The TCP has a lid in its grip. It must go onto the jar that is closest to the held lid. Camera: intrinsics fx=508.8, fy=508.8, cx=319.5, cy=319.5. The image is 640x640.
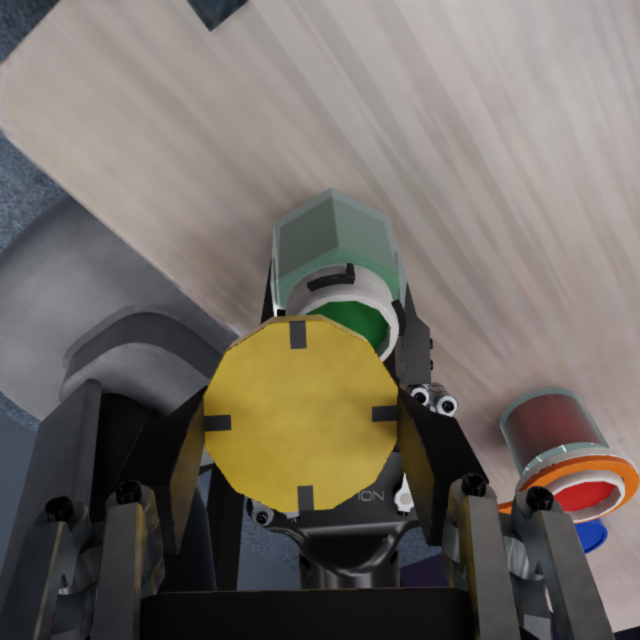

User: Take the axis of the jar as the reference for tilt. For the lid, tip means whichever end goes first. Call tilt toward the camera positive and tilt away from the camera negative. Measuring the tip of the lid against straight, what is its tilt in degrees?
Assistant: -33°
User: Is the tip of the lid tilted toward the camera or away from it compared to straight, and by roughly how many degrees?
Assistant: Away from the camera, 33°
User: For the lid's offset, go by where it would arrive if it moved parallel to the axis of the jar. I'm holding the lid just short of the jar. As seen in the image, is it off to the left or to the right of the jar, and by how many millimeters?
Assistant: To the left, 17 mm
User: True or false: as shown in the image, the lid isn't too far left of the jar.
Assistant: False
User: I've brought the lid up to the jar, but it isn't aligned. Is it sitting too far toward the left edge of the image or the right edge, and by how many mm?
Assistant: The left edge, 17 mm
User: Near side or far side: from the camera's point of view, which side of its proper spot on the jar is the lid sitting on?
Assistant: Near side
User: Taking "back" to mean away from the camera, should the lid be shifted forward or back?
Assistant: back
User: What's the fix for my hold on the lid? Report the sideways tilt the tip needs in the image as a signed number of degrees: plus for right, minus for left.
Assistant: 3°
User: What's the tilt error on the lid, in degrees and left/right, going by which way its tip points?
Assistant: 3° left
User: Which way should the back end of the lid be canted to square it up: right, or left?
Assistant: It should be canted left.
